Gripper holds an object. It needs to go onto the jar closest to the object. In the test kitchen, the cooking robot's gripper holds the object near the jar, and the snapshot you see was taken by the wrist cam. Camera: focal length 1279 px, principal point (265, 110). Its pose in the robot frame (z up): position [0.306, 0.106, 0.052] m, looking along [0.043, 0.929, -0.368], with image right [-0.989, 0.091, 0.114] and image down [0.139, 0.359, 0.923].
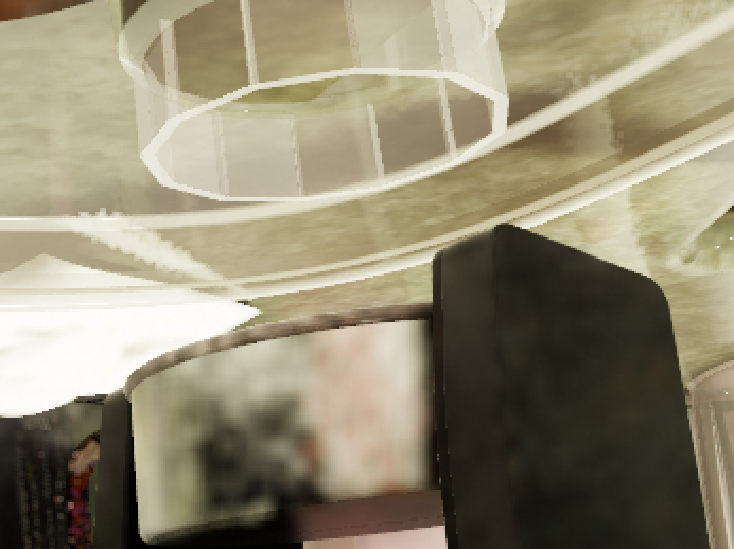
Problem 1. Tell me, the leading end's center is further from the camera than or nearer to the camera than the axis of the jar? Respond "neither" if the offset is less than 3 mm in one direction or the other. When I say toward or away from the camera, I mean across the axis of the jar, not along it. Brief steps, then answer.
Leading end at (363, 361), jar at (326, 143)
Gap along the axis ≈ 22.7 mm
Pushed straight on, it lands at (330, 136)
Its miss has a component of 7.0 px nearer to the camera
Scale that way ≈ 3.37 px/mm
Offset = 7.0 / 3.37 = 2.1 mm
Answer: neither
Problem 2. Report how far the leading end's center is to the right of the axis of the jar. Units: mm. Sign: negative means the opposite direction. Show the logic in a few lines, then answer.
Leading end at (363, 361), jar at (326, 143)
Gap along the axis ≈ 22.7 mm
Pushed straight on, it lands at (330, 136)
Its miss has a component of 5.3 px to the right
Scale that way ≈ 9.92 px/mm
Offset = 5.3 / 9.92 = 0.5 mm
Answer: 0.5
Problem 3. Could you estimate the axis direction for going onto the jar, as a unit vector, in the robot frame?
[0.00, 0.00, -1.00]
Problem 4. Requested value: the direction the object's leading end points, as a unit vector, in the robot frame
[-0.01, 0.01, -1.00]
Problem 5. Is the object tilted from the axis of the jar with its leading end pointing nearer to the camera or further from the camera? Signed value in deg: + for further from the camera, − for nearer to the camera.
1
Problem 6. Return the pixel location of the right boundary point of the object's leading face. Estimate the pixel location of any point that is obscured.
(602, 332)
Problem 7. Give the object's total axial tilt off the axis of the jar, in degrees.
1°
